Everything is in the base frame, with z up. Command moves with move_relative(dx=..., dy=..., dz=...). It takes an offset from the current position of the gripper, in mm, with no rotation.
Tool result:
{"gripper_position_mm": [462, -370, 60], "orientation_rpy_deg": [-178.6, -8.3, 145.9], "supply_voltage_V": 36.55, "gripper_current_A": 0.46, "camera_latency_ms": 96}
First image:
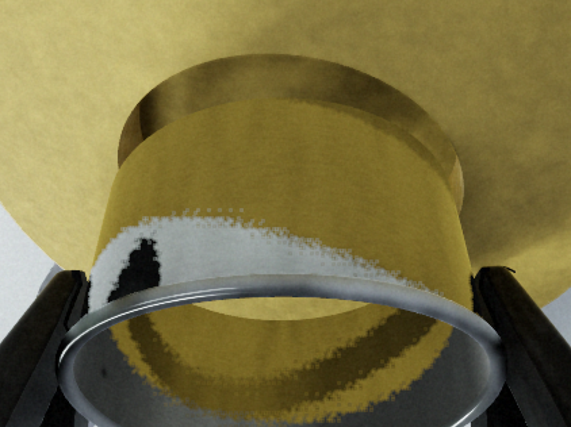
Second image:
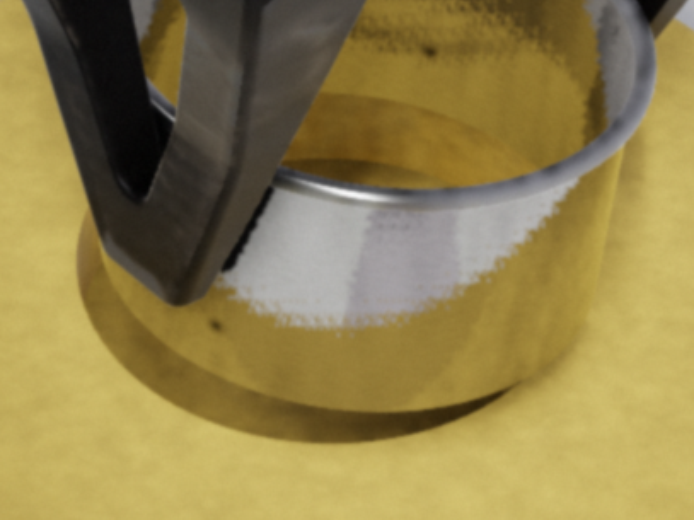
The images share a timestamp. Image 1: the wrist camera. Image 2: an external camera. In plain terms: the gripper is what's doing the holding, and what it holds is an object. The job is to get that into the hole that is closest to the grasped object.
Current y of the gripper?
-370 mm
